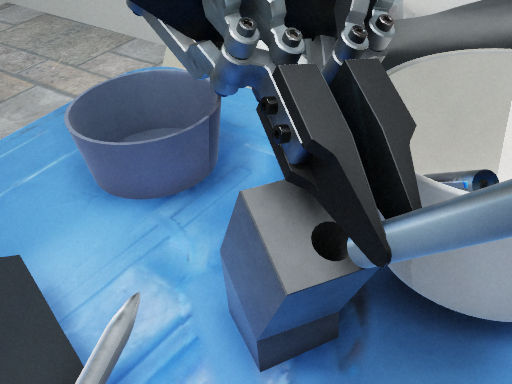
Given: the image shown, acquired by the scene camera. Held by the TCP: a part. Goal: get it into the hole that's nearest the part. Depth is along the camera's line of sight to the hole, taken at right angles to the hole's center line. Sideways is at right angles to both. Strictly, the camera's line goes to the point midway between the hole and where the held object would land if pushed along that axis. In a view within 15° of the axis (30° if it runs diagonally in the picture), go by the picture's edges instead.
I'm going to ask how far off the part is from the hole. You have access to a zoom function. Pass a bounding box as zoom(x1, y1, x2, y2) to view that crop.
zoom(230, 100, 470, 340)
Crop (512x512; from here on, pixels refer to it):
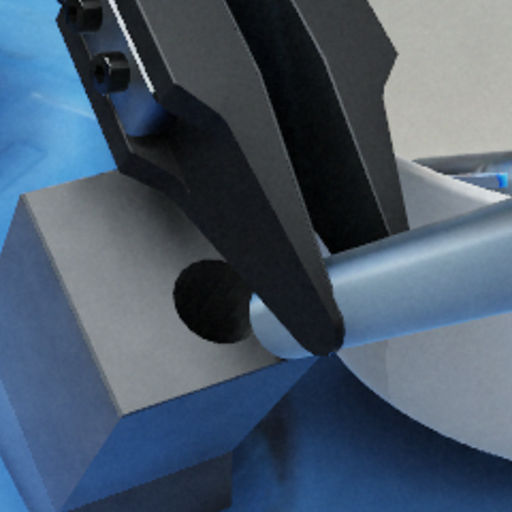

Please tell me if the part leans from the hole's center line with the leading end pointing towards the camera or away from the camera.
Away

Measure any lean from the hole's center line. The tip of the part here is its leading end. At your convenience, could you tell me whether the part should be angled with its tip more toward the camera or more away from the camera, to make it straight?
Toward

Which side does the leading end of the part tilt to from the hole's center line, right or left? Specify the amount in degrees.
Left, 18.9°

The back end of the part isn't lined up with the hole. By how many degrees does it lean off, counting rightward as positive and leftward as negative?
+18.9°
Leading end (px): (286, 315)
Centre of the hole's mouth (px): (218, 300)
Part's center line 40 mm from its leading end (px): (495, 259)
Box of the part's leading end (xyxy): [249, 273, 323, 358]
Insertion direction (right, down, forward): [-0.19, 0.51, 0.84]
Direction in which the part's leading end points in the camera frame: [-0.39, 0.23, 0.89]
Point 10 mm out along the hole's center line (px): (241, 267)
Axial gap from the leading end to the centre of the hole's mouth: 4 mm
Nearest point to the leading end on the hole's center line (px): (226, 288)
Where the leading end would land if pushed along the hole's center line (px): (277, 327)
